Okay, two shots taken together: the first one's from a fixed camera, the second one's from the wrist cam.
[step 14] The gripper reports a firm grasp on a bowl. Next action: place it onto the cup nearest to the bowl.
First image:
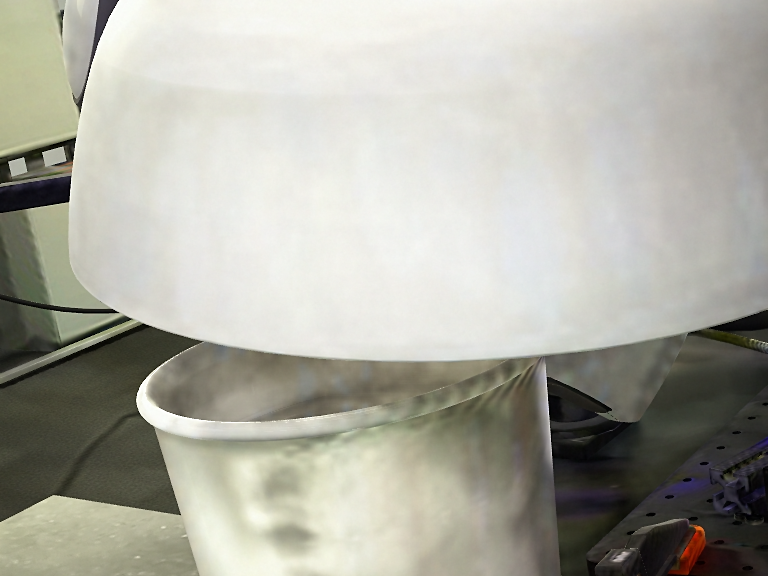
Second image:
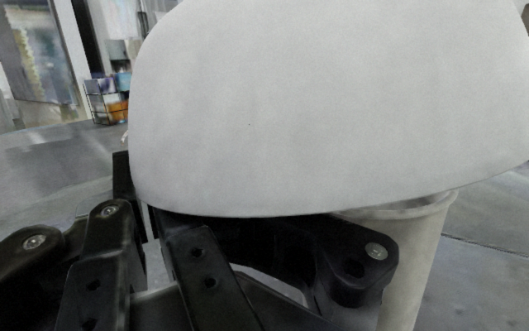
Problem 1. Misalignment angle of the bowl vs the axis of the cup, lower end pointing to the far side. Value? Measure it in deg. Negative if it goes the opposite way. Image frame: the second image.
-4

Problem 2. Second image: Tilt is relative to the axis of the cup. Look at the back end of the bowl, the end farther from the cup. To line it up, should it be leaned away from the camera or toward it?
Toward it

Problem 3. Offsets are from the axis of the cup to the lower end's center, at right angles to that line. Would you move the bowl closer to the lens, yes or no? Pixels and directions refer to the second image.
No

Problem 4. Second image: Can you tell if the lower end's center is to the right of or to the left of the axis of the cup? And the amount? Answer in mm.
left, 27.3 mm

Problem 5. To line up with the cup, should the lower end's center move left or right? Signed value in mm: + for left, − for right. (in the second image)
-27.3
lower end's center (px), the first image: (465, 212)
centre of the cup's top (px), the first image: (342, 350)
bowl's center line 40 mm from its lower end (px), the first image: (456, 31)
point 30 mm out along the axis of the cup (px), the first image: (318, 216)
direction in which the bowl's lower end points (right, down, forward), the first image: [0.06, 0.94, 0.34]
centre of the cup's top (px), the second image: (363, 172)
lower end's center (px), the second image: (312, 141)
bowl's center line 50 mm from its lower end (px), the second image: (297, 37)
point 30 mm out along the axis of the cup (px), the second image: (366, 120)
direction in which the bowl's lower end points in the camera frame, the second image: [0.18, 0.95, 0.25]
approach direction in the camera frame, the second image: [0.07, 0.93, 0.35]
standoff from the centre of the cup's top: 23.7 mm
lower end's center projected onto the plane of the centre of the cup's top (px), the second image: (312, 183)
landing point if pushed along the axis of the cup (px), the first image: (481, 315)
